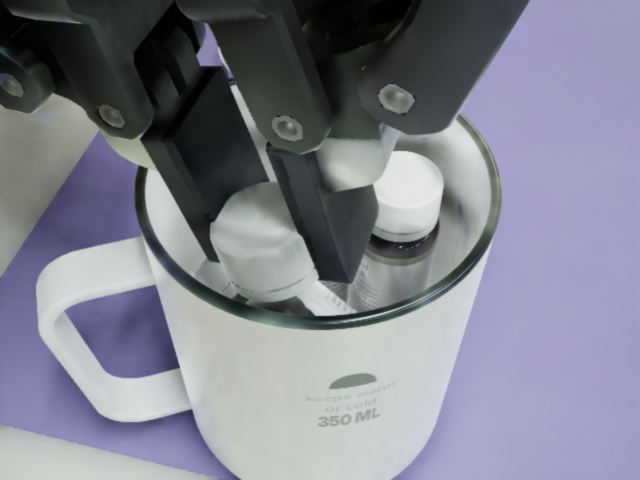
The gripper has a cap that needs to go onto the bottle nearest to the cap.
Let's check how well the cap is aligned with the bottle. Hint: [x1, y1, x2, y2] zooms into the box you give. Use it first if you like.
[190, 190, 380, 380]
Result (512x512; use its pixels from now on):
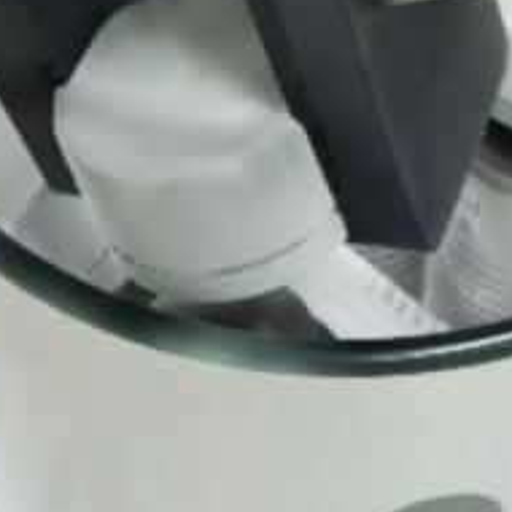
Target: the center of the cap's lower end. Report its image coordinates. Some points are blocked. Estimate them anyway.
[238, 193]
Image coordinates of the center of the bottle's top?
[226, 345]
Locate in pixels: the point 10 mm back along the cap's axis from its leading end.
[202, 105]
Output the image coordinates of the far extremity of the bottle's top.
[221, 268]
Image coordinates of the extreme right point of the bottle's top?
[320, 338]
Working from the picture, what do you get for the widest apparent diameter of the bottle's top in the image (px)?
188
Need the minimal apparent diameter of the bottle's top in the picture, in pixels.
156
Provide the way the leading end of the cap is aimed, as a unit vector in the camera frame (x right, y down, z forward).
[0.22, 0.67, 0.71]
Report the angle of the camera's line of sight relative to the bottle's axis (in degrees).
34
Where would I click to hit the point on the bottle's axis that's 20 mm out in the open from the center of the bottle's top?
[215, 201]
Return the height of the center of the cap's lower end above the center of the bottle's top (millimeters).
21.3
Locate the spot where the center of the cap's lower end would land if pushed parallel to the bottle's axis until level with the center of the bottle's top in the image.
[247, 347]
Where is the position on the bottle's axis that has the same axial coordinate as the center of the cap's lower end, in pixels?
[215, 191]
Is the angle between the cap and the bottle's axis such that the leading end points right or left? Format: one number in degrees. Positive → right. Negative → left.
13
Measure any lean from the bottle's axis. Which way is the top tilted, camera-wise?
Away from the camera.
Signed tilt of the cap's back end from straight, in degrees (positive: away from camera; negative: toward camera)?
+5°
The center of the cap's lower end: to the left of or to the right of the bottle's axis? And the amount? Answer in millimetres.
1.8 mm right
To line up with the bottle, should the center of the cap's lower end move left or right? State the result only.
Left
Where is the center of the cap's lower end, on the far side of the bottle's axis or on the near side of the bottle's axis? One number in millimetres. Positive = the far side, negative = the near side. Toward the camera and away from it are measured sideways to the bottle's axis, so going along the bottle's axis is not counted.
-0.4
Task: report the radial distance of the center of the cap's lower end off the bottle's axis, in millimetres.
1.8
